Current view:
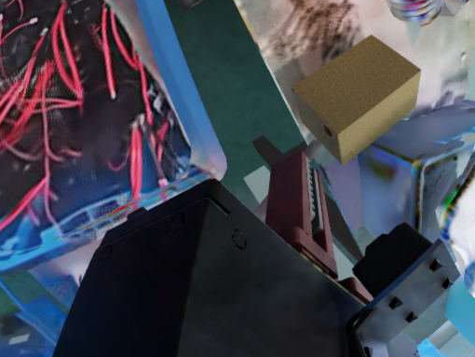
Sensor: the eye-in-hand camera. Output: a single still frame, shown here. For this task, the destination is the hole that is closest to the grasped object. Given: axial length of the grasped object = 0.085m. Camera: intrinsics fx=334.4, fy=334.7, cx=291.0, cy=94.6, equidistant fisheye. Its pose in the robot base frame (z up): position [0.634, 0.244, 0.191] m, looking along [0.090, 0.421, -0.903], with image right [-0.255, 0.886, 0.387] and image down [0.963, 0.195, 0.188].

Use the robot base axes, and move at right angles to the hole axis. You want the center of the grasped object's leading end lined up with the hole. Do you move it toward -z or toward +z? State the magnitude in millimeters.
+z, 5.1 mm

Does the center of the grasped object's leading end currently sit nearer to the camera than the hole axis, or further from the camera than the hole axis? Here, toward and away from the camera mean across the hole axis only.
further

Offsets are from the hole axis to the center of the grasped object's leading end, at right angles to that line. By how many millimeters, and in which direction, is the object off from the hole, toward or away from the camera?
7.1 mm away from the camera

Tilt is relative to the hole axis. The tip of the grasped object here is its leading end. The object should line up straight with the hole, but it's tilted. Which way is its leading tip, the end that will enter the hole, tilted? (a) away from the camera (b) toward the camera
a

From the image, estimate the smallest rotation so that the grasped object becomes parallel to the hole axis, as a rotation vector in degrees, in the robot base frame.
[10, 10, -9]

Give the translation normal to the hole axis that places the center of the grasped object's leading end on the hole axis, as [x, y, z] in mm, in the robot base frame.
[-3.8, -3.8, 5.1]

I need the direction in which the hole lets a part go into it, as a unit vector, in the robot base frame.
[-0.71, 0.71, 0.00]
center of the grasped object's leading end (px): [318, 141]
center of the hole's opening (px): [327, 130]
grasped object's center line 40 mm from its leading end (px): [273, 198]
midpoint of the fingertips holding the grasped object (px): [296, 171]
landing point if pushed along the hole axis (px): [327, 135]
